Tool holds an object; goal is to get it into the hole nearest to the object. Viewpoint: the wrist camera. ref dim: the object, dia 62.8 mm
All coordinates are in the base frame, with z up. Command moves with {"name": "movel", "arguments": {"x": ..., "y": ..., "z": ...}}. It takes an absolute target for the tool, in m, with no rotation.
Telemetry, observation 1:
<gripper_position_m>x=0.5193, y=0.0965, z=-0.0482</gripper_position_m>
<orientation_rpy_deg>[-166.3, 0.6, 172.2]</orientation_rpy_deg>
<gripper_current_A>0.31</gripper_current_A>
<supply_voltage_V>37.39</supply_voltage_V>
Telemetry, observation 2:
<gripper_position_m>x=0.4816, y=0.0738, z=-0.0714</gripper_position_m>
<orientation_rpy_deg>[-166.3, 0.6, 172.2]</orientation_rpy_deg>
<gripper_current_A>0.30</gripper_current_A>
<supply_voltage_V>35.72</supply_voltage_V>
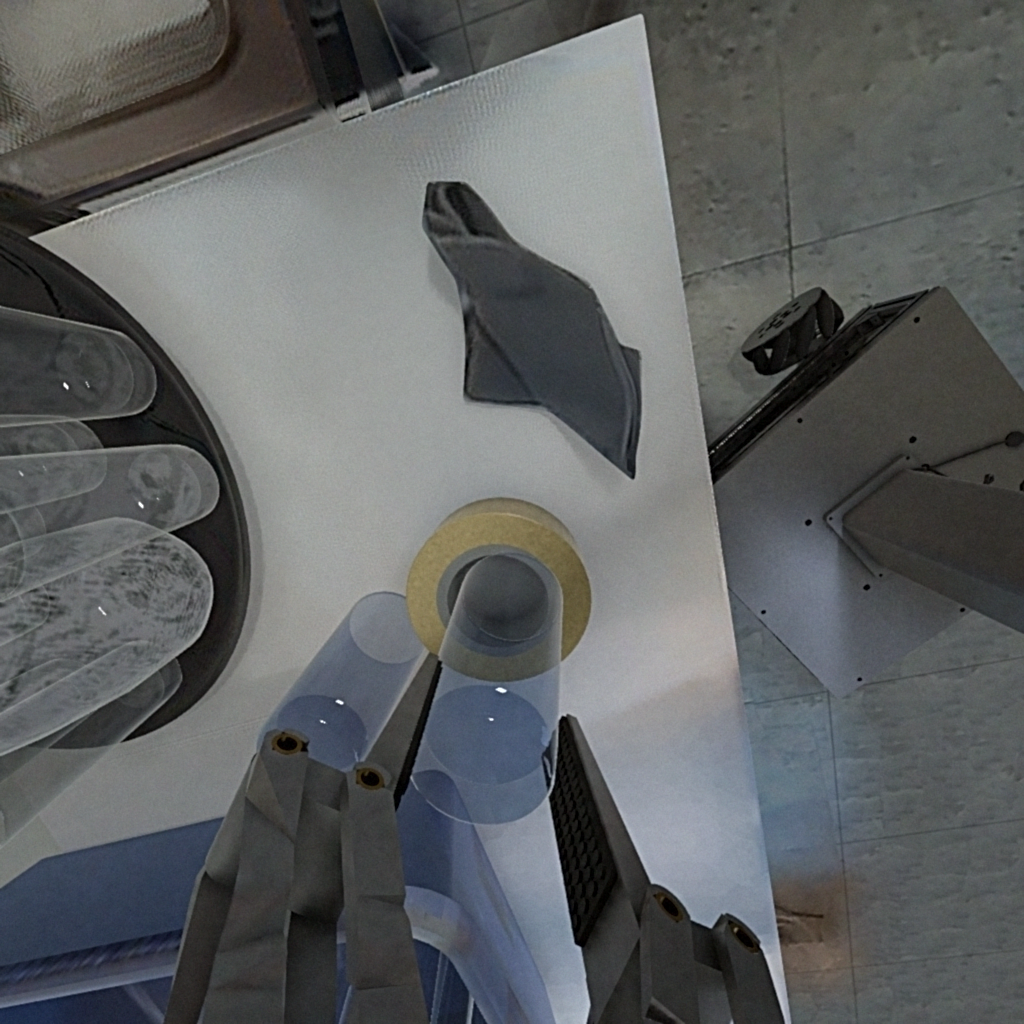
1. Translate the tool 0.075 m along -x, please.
{"name": "movel", "arguments": {"x": 0.4066, "y": 0.0738, "z": -0.0714}}
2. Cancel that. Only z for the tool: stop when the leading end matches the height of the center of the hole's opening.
{"name": "movel", "arguments": {"x": 0.4816, "y": 0.0738, "z": -0.0752}}
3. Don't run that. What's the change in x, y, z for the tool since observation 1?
x=-0.0377, y=-0.0227, z=-0.0232
